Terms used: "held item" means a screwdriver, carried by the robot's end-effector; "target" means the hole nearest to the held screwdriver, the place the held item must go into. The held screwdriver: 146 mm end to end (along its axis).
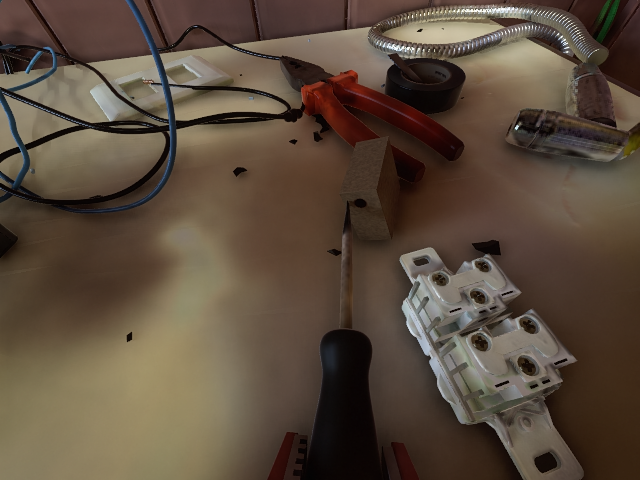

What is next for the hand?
Tilt the screwdriver's rear end 12° to the left, pivoting on its leading end. Shift the screwdriver 5.8 mm to the right and 1.3 mm toward the viewer. Then guide it straight in.

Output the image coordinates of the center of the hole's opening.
(360, 203)

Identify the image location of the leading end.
(348, 203)

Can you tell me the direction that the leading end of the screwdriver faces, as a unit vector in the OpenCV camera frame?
[0.07, -0.81, 0.58]

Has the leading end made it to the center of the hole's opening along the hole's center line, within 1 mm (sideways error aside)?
yes

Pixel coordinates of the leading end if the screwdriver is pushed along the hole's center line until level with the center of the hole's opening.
(348, 202)
